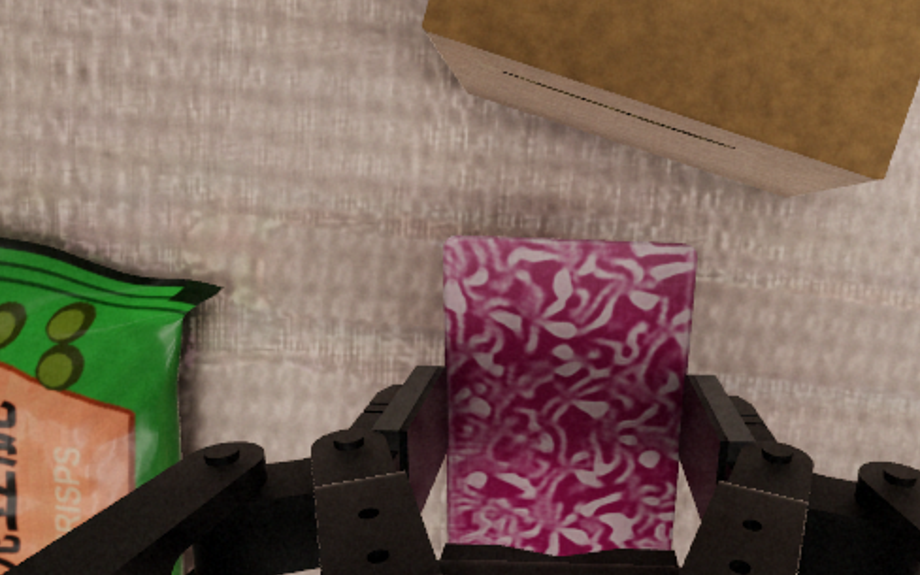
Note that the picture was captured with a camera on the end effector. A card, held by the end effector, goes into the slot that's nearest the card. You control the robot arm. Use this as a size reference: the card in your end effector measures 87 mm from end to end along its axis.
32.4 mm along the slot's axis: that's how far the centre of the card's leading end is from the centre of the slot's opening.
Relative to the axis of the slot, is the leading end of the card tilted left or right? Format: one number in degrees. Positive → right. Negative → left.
-15
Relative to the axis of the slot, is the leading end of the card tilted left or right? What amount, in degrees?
left, 15°
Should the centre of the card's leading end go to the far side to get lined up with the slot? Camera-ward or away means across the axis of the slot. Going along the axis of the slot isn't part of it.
yes
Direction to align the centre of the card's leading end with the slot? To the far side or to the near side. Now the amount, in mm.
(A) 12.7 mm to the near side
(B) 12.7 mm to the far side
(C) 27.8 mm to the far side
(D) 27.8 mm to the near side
B
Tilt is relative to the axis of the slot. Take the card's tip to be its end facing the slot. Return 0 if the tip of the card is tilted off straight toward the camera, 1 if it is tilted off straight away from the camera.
0
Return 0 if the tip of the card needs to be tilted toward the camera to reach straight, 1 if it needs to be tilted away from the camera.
1
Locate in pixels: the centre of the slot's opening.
(619, 110)
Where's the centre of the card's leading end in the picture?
(570, 239)
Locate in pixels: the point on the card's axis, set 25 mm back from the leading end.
(567, 345)
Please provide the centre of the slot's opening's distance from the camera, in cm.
16.0 cm
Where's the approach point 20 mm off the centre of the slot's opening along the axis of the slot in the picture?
(593, 192)
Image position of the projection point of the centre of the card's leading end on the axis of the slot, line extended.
(578, 241)
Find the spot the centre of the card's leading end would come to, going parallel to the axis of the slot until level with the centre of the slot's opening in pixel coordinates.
(615, 96)
